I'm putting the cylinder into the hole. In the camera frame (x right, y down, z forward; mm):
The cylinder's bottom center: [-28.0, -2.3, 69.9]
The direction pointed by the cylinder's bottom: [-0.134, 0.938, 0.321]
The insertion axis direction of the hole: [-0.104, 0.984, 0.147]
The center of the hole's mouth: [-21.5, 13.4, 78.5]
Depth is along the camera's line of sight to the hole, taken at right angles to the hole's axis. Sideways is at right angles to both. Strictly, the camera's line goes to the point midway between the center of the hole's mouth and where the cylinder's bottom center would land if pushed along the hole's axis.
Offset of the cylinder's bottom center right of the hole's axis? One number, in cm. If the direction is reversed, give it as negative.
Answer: -0.97
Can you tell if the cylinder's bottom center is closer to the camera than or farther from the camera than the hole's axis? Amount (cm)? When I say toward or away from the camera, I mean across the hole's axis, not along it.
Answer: Closer, 0.34 cm
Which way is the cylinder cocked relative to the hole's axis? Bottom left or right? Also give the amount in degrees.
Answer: Right, 1°
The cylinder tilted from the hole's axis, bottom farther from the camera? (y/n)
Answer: Yes
